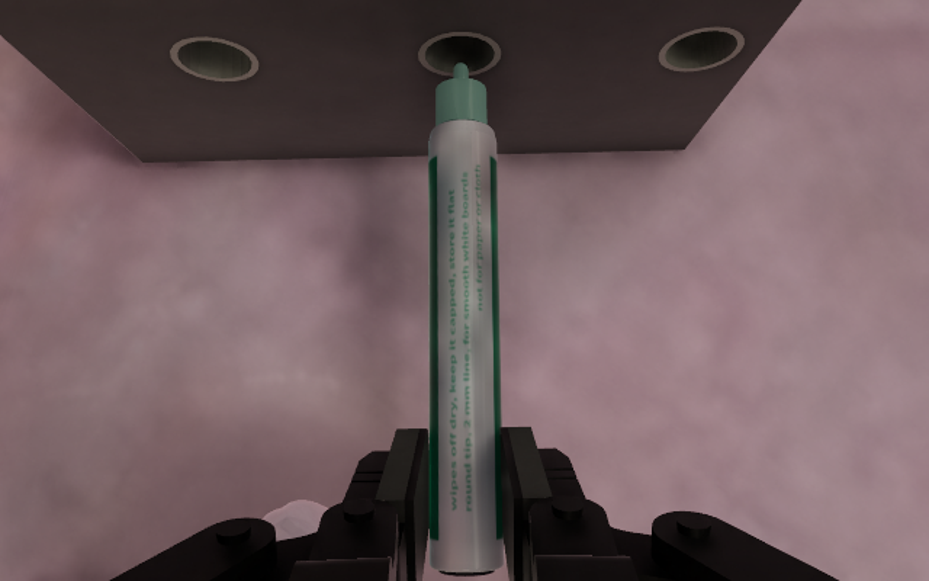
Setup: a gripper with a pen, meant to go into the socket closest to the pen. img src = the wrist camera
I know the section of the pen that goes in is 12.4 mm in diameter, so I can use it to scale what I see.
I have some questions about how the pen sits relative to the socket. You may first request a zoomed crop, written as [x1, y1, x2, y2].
[280, 0, 540, 260]
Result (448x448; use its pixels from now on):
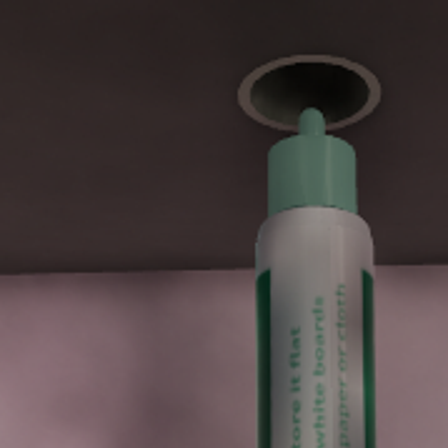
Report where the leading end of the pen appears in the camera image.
(311, 109)
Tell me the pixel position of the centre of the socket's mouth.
(309, 95)
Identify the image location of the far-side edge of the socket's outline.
(310, 126)
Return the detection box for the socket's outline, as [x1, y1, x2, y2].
[249, 61, 369, 126]
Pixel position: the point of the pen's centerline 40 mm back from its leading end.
(314, 374)
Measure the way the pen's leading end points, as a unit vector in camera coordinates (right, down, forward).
[-0.01, -0.98, 0.22]
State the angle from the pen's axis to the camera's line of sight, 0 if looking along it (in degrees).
60°
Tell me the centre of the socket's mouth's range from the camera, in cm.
18.1 cm
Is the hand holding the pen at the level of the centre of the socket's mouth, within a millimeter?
yes
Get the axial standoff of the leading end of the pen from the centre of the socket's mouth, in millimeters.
0.4 mm
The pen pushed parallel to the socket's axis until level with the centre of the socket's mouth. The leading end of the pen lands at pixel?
(311, 107)
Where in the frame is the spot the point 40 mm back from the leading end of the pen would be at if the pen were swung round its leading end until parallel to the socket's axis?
(320, 375)
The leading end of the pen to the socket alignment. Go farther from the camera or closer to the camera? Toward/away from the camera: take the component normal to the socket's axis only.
closer
